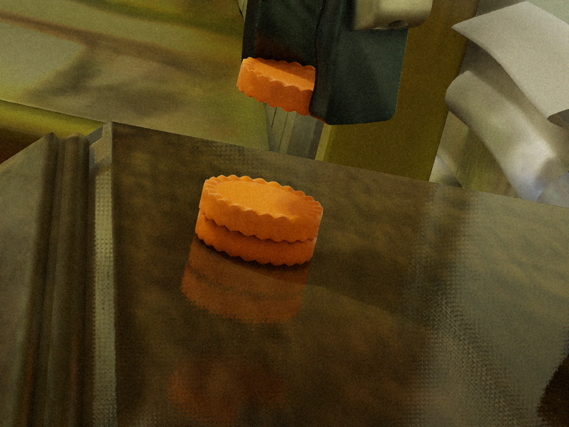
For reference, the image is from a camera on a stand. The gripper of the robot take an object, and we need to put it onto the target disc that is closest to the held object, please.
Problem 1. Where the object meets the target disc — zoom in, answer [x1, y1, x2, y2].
[170, 30, 400, 260]
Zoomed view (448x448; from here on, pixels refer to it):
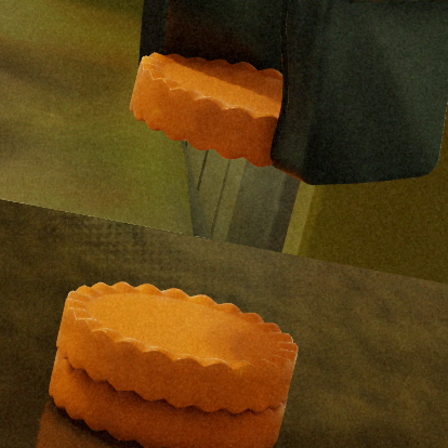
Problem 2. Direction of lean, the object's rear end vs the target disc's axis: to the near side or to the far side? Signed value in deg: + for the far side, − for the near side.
0
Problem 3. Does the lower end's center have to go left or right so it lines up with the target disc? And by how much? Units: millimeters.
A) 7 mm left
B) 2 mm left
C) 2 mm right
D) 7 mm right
B
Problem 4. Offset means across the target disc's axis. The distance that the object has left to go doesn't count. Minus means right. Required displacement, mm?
2 mm
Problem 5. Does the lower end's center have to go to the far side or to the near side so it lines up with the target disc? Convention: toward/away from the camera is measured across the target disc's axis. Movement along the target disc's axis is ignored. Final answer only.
near side
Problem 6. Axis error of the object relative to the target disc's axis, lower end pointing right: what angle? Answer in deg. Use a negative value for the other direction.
-1
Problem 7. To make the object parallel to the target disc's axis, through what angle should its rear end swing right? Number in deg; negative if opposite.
-1
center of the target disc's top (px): (183, 321)
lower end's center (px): (244, 137)
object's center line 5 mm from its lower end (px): (254, 101)
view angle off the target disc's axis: 74°
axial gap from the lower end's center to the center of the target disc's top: 25 mm
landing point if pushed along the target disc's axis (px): (203, 314)
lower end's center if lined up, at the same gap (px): (224, 142)
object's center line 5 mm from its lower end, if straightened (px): (253, 101)
